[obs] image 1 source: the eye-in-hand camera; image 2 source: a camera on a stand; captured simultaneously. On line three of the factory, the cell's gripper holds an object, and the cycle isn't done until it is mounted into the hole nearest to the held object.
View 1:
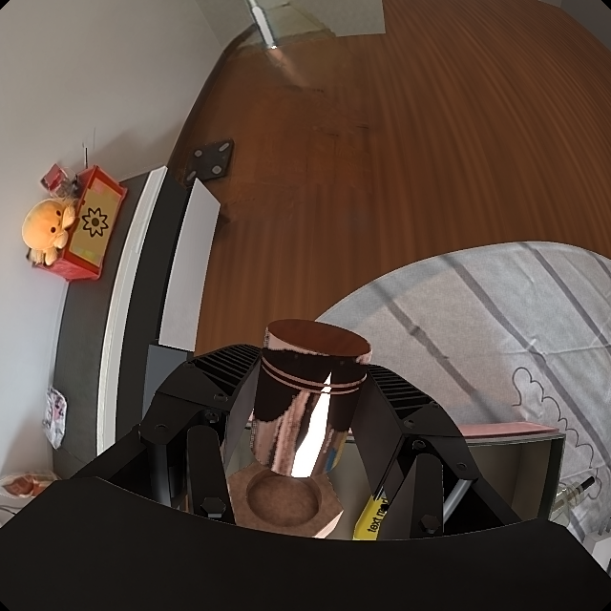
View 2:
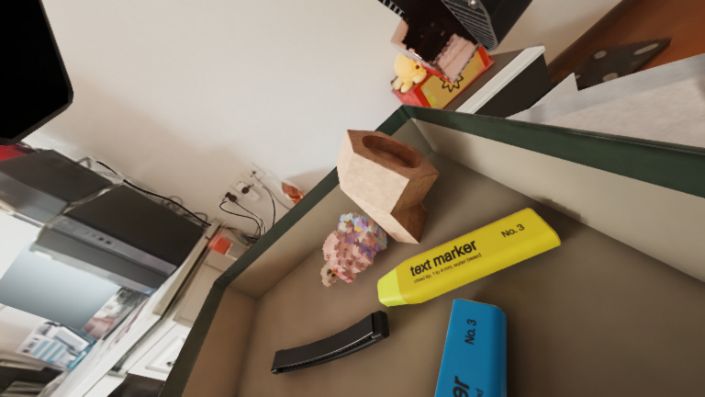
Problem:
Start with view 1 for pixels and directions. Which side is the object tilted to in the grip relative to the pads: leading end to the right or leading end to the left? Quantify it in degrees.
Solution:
left, 1°

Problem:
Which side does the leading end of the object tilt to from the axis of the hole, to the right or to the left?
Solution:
left

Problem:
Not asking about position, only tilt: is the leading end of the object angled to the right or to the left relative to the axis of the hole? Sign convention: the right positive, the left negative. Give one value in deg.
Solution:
-2

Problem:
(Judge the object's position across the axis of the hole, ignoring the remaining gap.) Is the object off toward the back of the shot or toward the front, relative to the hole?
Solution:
Toward the front

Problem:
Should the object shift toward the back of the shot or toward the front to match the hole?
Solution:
Toward the back

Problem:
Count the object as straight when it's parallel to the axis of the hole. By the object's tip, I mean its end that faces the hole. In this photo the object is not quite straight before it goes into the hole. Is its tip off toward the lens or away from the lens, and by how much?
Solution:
Toward the lens, 9°

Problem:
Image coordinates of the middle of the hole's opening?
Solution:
(284, 495)

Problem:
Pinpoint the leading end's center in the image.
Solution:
(294, 447)

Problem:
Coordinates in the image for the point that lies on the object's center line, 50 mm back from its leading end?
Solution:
(317, 350)

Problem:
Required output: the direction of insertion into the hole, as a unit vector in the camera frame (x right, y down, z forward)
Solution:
[-0.15, 0.93, 0.33]

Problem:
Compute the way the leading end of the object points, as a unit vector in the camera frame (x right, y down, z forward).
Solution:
[-0.19, 0.96, 0.19]

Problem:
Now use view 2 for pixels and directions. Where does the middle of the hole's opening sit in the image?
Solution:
(391, 150)

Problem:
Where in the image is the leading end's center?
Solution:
(421, 64)

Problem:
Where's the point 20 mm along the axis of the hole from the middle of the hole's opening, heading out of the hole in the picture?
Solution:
(404, 123)

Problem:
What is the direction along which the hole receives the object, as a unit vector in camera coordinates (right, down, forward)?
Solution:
[-0.32, 0.77, 0.56]

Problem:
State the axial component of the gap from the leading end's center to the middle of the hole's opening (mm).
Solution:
53 mm

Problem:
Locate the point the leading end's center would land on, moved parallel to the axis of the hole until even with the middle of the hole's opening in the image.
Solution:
(383, 148)

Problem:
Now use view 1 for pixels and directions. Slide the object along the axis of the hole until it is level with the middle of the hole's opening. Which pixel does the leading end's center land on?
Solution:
(283, 504)

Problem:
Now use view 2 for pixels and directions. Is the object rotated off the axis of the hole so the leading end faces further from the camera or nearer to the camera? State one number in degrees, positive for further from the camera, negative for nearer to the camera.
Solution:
-3

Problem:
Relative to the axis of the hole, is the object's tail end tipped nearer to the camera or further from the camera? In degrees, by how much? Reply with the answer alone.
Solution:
further, 3°

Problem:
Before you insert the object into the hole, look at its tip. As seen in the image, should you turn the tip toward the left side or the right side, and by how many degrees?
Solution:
The right side, 8 degrees

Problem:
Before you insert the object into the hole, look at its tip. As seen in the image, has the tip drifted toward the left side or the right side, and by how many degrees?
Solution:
The left side, 8 degrees

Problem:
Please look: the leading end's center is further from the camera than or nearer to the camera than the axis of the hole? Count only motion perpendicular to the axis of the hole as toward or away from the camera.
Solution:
nearer

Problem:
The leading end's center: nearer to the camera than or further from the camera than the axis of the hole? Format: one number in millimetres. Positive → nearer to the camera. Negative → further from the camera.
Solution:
4
